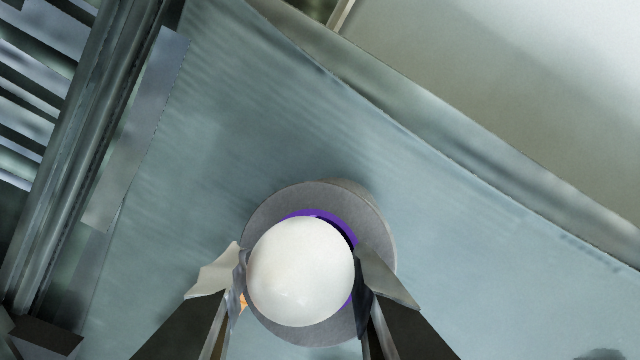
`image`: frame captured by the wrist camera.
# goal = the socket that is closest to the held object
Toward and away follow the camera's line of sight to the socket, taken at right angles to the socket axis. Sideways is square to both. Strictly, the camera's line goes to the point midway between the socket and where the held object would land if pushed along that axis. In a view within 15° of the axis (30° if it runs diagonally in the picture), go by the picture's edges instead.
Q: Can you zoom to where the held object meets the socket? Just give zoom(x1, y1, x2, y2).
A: zoom(210, 190, 380, 360)
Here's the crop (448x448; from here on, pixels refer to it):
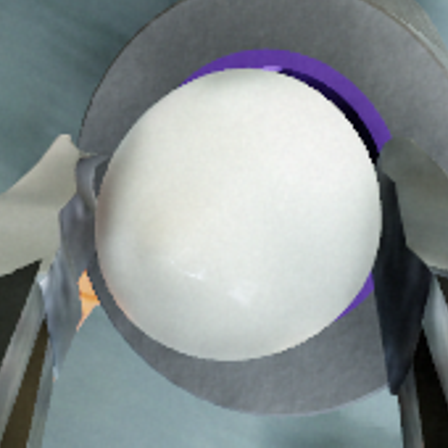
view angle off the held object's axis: 19°
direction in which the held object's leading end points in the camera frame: [0.24, 0.08, 0.97]

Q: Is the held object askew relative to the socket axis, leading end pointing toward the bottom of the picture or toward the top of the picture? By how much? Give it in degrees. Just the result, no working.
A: 3° up

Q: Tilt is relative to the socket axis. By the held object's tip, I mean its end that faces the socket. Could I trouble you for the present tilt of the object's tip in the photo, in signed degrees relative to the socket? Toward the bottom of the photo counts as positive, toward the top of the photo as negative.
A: -3°
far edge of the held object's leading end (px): [133, 248]
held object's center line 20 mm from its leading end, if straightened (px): [203, 222]

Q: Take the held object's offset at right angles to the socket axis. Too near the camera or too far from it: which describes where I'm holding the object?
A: Too near the camera.

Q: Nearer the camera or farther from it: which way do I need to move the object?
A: Farther from it.
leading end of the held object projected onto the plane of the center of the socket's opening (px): [279, 191]
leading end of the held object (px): [250, 203]
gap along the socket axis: 0.016 m
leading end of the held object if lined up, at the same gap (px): [235, 200]
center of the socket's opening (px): [266, 189]
